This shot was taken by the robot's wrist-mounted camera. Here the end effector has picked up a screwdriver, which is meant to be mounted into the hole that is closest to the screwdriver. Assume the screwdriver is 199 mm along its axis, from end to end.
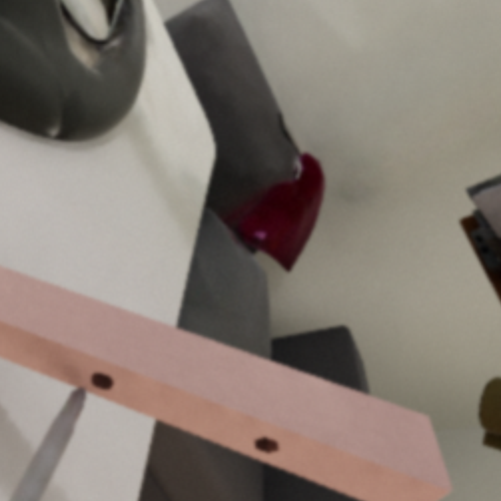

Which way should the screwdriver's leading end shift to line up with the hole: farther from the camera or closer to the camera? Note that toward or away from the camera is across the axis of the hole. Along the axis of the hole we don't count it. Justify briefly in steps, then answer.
Leading end at (83, 388), hole at (102, 381)
Gap along the axis ≈ 1.3 mm
Pushed straight in, it lands at (84, 385)
Its miss has a component of 10.4 px farther from the camera
Scale that way ≈ 2.38 px/mm
Offset = 10.4 / 2.38 = 4.4 mm
=> Closer
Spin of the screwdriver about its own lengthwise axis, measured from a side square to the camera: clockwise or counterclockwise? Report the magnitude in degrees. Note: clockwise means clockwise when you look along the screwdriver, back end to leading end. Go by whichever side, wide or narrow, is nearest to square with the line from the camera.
Can't tell exactly from this view: somewhere between 17° clockwise and 19° counterclockwise. A closer look or another angle would help.
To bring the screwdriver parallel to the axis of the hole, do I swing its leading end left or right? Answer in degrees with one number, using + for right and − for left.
-4
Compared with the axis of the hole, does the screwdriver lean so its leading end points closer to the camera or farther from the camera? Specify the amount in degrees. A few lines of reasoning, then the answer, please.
If it were straight, the screwdriver would be seen about 50° from end-on
It's seen about 41° from end-on
Its back end leans 50 - 41 = 9° closer to the camera, so its leading end points farther from the camera
=> Farther, 9°
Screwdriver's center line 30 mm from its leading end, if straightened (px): (47, 482)
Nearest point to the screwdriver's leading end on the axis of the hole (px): (100, 384)
